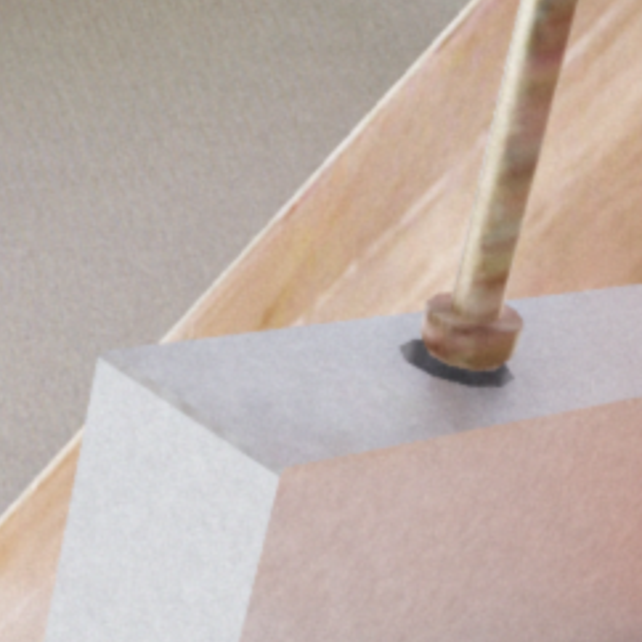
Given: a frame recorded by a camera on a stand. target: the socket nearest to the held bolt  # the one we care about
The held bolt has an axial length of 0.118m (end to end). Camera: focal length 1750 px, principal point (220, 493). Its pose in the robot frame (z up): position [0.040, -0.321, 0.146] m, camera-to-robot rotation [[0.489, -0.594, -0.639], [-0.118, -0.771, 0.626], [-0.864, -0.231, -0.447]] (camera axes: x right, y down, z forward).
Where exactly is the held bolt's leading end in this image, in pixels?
(465, 353)
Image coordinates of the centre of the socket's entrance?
(456, 362)
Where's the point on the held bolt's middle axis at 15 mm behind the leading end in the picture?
(503, 193)
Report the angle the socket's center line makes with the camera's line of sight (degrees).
71°
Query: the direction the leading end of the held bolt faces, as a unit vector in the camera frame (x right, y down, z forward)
[-0.15, 0.86, 0.48]
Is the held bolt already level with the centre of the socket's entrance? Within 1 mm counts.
Yes
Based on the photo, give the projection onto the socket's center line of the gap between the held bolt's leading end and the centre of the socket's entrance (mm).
0 mm
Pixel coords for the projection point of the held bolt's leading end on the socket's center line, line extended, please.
(457, 358)
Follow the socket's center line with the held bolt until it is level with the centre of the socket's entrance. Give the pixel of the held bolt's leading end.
(463, 357)
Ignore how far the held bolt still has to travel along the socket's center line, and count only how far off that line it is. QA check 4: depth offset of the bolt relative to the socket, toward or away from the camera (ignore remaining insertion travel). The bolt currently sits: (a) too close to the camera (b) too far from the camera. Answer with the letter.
b
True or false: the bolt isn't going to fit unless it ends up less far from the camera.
True
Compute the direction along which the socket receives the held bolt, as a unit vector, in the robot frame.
[-0.90, -0.39, -0.22]
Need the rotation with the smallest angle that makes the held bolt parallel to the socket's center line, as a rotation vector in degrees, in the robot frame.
[-2, 3, 2]
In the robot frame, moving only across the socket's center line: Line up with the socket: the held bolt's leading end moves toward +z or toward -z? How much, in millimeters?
+z, 1 mm
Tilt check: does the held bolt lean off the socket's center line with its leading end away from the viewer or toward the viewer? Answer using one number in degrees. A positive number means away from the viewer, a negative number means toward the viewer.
4
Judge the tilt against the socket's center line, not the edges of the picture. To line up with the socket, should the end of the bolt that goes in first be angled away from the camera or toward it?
toward
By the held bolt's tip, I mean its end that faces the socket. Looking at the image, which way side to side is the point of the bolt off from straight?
Right
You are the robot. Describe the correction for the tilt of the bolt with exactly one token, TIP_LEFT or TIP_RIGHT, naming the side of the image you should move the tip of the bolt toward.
TIP_LEFT
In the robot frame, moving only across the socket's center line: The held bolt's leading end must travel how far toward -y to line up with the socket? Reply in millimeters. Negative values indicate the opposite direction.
1
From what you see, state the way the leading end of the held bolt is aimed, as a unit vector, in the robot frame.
[-0.89, -0.35, -0.28]
